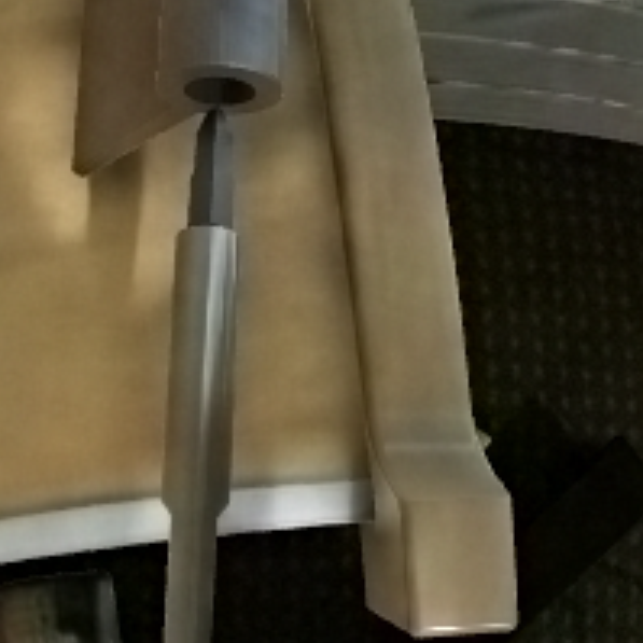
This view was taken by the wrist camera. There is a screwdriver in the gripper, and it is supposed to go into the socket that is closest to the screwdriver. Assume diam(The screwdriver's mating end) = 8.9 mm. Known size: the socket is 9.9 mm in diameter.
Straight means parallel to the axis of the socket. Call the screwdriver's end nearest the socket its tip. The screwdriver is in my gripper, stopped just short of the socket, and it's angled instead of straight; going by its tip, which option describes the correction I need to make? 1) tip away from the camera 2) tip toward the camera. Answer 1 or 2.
2
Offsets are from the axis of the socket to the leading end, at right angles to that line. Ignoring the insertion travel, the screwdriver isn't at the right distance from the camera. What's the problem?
It's too far from the camera.
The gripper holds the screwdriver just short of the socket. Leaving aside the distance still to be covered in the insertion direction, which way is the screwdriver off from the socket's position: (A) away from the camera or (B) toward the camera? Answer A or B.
A
